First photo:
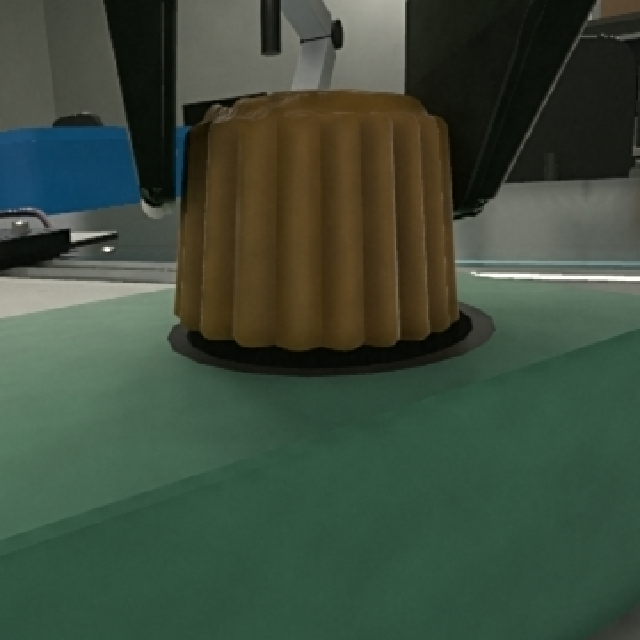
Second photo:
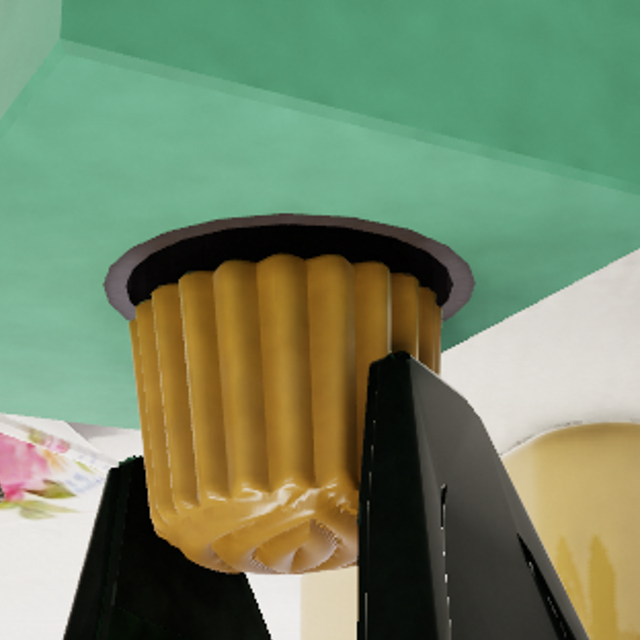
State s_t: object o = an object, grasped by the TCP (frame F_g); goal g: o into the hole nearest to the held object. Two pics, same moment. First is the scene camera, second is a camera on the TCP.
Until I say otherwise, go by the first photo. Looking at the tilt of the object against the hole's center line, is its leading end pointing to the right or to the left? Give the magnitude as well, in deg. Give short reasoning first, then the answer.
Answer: Leading end at (312, 311)
20 mm back along its center line: (313, 116)
If it were straight, that would be at (303, 117)
The difference has a component of 10.1 px to the right
At about 10.25 px/mm, that's 10.1 / 10.25 = 1.0 mm
Its rear end leans asin(1.0 / 20) = 3° that way, so its leading end points to the left
Answer: 3° left
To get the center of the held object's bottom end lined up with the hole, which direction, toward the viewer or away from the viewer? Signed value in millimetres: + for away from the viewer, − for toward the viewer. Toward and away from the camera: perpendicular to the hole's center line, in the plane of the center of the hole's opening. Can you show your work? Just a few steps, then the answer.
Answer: The first photo: leading end at (312, 311), hole at (324, 322)
The second photo: leading end at (286, 318), hole at (290, 292)
Let g be the gap along the axis, d the offset away from the first photo's camera, and s the offset to the right in the first photo
s ≈ -1.2 mm
In the first photo it looks 1.2 mm out along the axis: 0.97 g + 0.25 d = 1.2
In the second photo it looks 2.3 mm out along the axis: 0.93 g - 0.32 d - 0.14 s = 2.3
Solving: g = 1.7 mm, d = -1.8 mm
Answer: 1.8
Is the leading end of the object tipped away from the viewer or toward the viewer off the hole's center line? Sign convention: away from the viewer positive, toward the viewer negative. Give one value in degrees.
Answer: -1
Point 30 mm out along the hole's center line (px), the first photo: (312, 31)
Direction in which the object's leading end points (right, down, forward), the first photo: [0.03, 0.98, 0.18]
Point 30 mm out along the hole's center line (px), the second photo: (291, 630)
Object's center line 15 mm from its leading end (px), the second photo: (293, 478)
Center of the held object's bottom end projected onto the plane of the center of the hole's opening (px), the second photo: (286, 301)
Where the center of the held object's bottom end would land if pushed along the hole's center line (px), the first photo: (312, 327)
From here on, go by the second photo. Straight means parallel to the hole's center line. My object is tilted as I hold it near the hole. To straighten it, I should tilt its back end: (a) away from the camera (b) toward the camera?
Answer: a
